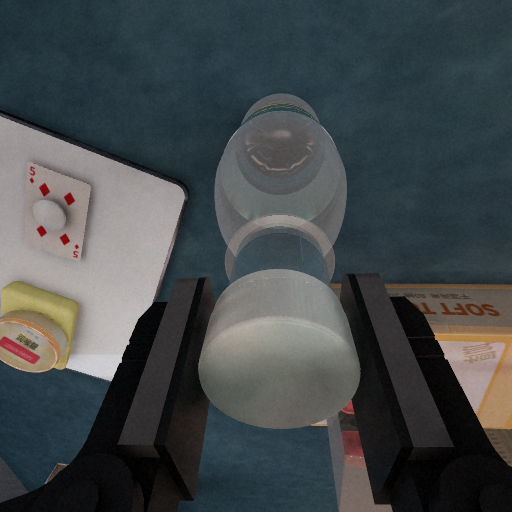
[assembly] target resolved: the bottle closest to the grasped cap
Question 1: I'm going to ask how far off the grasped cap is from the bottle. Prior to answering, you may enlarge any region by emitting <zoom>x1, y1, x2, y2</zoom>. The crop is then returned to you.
<zoom>160, 170, 390, 400</zoom>
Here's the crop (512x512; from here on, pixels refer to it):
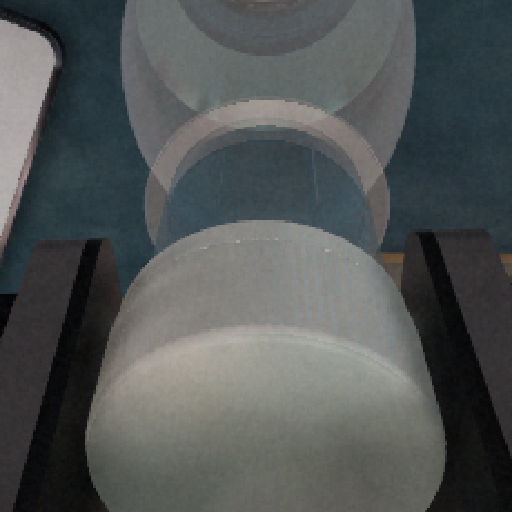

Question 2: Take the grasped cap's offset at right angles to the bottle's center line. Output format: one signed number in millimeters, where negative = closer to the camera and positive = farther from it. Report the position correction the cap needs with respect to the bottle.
-2.9

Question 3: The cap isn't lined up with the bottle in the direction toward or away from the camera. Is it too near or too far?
Too far

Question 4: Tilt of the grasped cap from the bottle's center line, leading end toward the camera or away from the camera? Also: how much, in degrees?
away, 0.3 degrees
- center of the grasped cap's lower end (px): [262, 341]
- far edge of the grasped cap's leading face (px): [262, 442]
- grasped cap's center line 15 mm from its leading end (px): [263, 457]
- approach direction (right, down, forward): [0.06, -0.50, 0.86]
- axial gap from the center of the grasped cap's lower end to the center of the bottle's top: 3.7 mm
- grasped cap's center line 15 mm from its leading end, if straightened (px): [261, 458]
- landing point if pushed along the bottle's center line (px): [262, 318]
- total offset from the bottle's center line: 2.9 mm
